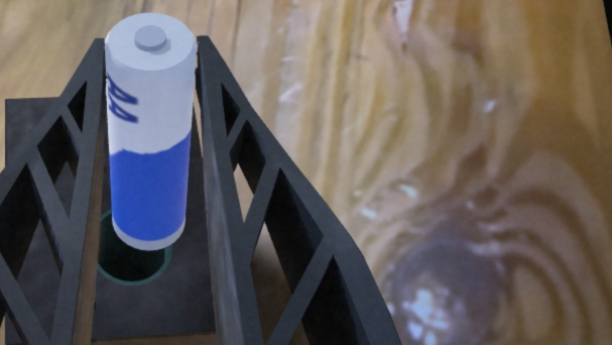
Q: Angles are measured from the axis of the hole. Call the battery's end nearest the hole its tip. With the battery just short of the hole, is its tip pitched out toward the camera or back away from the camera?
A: Out toward the camera

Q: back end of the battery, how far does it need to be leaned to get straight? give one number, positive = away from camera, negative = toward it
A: -9°

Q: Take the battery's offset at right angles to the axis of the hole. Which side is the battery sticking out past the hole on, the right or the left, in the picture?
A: right

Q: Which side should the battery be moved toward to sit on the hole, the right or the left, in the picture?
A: left

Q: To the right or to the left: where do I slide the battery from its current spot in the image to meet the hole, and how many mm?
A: To the left, 3 mm

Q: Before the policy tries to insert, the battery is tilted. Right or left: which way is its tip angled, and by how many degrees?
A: Right, 7 degrees

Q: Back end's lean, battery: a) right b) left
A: b
